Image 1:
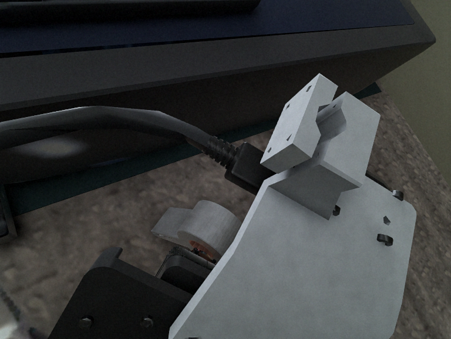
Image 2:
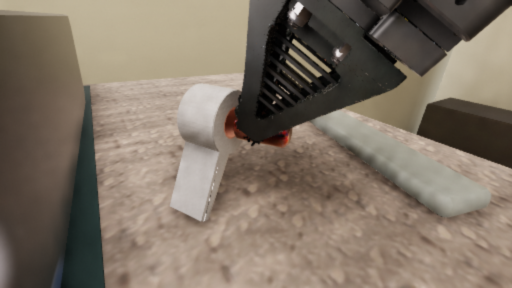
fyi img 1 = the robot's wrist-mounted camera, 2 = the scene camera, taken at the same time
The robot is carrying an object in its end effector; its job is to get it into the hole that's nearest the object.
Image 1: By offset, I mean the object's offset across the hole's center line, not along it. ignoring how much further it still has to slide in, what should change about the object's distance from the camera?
make it closer
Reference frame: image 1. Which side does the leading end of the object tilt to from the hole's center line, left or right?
Left
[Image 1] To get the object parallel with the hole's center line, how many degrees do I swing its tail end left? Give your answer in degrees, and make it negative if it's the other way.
8.1
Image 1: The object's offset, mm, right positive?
2 mm
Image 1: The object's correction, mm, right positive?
-2 mm
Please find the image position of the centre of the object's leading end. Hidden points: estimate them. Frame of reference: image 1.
[202, 252]
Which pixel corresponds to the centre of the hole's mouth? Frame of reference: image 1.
[200, 248]
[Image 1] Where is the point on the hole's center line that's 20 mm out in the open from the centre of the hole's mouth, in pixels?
[183, 275]
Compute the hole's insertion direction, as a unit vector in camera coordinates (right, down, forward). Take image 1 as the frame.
[0.50, -0.71, 0.51]
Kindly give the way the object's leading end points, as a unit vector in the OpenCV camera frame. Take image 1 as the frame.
[0.38, -0.79, 0.48]
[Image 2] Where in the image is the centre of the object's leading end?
[237, 125]
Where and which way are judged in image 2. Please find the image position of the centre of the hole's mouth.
[233, 123]
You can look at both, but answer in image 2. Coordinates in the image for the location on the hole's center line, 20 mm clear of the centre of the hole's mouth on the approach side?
[263, 130]
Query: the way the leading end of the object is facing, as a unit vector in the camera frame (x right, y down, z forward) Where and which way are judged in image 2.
[-0.93, -0.20, 0.29]
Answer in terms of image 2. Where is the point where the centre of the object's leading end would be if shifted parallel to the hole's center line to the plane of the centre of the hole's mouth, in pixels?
[236, 125]
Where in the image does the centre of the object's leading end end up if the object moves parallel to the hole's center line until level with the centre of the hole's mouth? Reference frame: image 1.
[202, 251]
